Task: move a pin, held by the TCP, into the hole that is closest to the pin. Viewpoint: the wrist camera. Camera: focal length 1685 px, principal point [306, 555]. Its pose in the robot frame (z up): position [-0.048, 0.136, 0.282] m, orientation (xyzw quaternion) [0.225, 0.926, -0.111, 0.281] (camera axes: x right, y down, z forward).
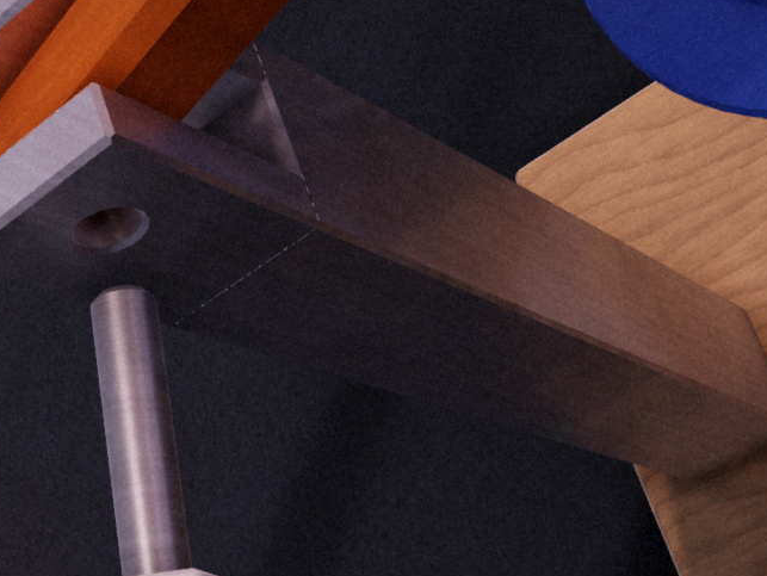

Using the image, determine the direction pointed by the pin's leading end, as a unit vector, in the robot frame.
[-0.21, -0.97, -0.08]

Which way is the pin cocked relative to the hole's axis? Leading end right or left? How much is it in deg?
9° right

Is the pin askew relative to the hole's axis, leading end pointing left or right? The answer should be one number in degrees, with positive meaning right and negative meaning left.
9

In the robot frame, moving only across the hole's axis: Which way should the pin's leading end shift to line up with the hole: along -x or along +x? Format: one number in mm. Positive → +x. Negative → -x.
-3.6

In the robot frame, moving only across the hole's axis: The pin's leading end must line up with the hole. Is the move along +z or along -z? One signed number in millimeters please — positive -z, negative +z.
-4.3

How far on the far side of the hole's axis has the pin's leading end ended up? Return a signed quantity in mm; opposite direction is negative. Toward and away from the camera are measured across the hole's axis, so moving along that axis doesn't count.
5.6

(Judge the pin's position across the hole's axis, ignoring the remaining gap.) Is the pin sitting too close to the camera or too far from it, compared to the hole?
Too far

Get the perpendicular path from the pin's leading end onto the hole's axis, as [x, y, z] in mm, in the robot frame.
[-3.6, 0.3, 4.3]

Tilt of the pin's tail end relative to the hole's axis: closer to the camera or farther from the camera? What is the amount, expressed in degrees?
1° farther
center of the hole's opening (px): [108, 230]
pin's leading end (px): [122, 295]
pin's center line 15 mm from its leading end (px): [142, 449]
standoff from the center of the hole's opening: 3.6 mm
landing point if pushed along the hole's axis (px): [111, 261]
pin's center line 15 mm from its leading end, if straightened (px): [168, 442]
